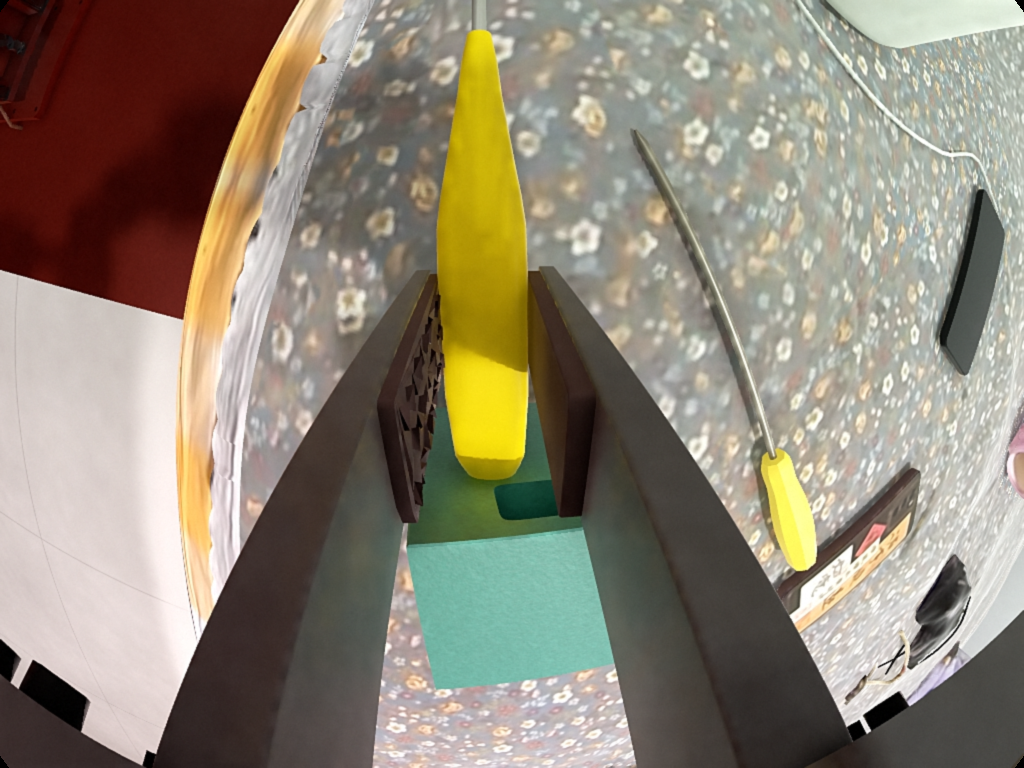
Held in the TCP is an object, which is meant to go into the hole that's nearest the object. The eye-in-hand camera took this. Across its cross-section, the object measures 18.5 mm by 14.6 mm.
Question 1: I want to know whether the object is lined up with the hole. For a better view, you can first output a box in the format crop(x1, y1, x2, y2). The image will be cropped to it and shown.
crop(280, 240, 680, 640)
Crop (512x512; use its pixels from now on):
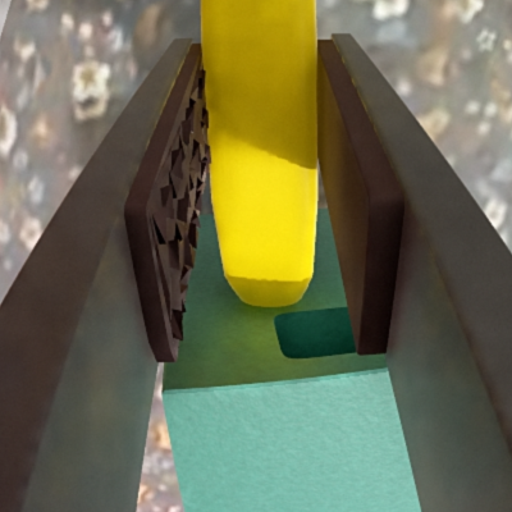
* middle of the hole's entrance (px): [332, 330]
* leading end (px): [270, 291]
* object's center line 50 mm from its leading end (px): [261, 41]
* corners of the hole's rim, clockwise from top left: [271, 314], [374, 303], [400, 346], [283, 360]
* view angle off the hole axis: 59°
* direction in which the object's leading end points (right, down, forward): [0.01, 0.89, 0.45]
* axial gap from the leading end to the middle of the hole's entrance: 1.7 mm
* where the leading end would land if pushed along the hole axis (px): [271, 298]
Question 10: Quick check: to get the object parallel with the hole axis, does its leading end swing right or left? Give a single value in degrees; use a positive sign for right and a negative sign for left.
0
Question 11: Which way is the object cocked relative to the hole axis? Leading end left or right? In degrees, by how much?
0°
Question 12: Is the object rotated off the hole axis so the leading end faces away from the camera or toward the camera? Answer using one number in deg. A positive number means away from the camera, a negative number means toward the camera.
11
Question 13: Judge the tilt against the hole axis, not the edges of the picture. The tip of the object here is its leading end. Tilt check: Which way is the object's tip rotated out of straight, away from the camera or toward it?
The tip is rotated 11° away from the camera.
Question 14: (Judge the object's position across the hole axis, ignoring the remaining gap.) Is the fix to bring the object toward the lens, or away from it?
Toward the lens, 12.9 mm.
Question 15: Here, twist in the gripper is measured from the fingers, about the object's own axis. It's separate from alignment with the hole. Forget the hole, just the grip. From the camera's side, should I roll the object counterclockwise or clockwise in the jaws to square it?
counterclockwise
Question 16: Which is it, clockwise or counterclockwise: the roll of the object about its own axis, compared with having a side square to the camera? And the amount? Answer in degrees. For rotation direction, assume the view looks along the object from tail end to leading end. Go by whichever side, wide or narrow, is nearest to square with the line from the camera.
clockwise, 5°
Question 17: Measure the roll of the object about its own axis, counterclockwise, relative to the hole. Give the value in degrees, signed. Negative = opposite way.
-11
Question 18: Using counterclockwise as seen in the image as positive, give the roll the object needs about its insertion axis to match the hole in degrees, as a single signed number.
11
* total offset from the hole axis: 17.4 mm
